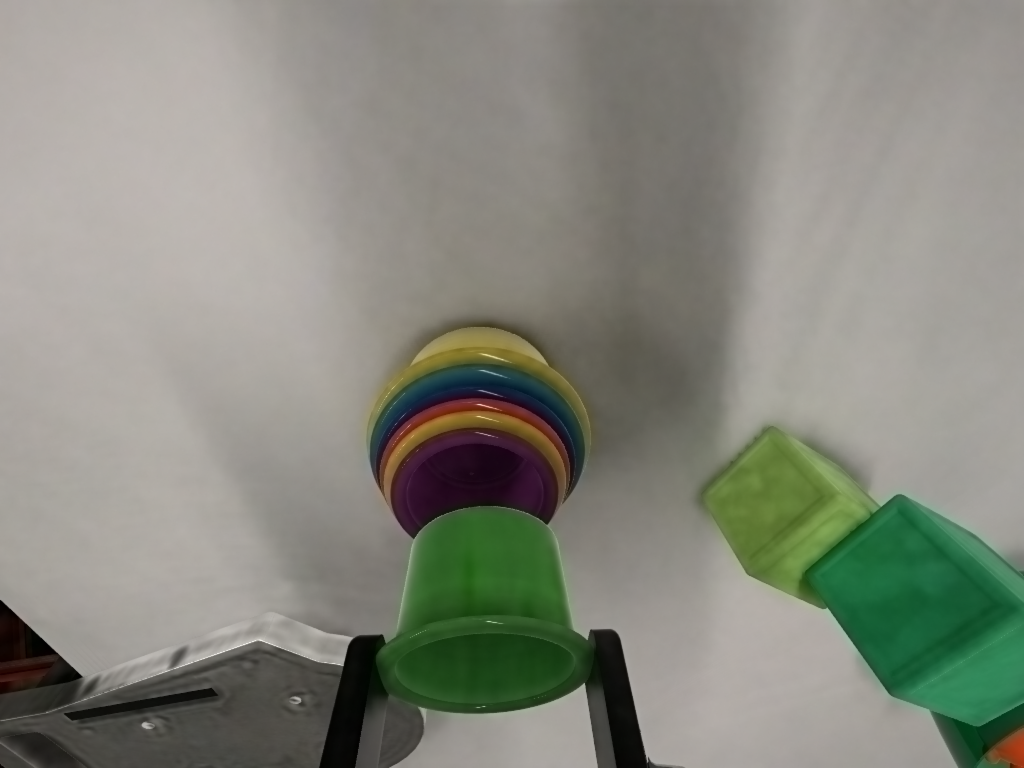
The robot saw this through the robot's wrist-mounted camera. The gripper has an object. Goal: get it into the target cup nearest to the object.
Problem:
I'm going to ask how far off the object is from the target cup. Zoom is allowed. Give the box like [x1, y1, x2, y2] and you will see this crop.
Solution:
[310, 320, 680, 690]
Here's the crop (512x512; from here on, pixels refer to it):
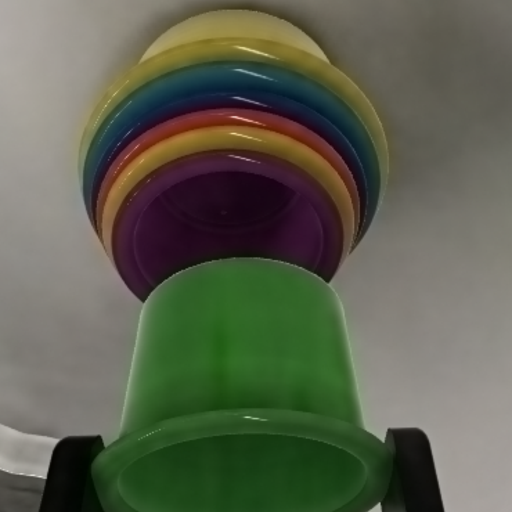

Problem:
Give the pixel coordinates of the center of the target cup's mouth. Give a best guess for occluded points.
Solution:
(229, 251)

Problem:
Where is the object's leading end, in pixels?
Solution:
(242, 312)

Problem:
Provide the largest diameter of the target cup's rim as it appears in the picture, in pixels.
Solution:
196 px

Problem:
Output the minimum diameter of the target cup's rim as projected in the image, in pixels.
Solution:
146 px

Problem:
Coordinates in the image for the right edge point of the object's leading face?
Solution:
(337, 310)

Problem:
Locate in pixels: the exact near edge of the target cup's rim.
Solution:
(228, 171)

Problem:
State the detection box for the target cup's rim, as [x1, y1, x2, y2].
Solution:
[130, 173, 325, 320]

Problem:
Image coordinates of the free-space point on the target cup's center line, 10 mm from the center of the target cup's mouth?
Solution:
(228, 280)

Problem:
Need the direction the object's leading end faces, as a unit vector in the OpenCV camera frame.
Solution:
[-0.05, -0.62, 0.78]

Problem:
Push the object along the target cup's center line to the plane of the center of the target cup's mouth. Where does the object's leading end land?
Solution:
(241, 246)

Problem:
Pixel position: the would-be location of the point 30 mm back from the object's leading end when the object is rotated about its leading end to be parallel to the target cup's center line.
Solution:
(244, 439)

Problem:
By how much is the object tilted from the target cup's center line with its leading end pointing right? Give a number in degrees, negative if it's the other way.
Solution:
0

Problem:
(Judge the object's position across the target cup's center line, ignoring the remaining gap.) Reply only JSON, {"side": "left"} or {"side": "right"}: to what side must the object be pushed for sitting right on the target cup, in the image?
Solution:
{"side": "left"}

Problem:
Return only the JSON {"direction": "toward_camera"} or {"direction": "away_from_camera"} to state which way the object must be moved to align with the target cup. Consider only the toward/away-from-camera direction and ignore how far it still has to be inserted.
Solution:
{"direction": "away_from_camera"}

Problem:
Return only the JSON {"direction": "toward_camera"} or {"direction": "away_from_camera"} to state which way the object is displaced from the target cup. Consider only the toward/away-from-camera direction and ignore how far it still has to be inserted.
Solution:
{"direction": "toward_camera"}

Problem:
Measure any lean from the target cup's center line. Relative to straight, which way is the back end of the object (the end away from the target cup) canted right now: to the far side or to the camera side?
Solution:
Far side

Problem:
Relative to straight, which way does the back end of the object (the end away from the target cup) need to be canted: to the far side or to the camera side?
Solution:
Camera side
